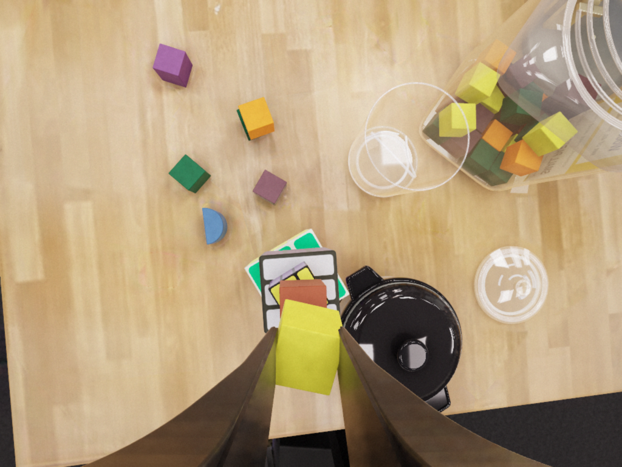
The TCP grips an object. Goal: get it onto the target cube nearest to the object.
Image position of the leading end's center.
(305, 329)

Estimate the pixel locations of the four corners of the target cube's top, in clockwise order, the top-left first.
(279, 287), (326, 285), (328, 332), (280, 335)

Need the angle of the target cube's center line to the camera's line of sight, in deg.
14 deg

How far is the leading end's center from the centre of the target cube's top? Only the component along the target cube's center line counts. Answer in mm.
Hard to tell when looking along the axis: about 15 to 34 mm. A look from the side would help.

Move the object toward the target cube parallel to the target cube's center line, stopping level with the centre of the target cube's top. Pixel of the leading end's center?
(302, 316)

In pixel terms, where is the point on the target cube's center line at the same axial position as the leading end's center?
(306, 322)

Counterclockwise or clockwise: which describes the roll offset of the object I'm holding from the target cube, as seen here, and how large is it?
Clockwise, 15°.

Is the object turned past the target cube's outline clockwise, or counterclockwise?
clockwise

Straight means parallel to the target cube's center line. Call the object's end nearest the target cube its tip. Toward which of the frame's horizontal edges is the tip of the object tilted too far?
Toward the top edge

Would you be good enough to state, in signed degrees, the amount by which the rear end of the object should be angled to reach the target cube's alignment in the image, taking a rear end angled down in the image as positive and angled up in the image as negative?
-11°

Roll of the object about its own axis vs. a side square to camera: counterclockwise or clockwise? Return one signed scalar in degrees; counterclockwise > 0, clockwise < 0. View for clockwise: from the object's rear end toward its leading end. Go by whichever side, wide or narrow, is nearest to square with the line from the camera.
-14

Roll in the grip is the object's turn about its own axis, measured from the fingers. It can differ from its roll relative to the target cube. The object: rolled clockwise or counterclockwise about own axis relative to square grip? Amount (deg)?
Clockwise, 13 deg

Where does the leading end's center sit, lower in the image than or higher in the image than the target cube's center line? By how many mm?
Lower, 3 mm

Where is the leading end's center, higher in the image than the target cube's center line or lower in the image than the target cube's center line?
Lower
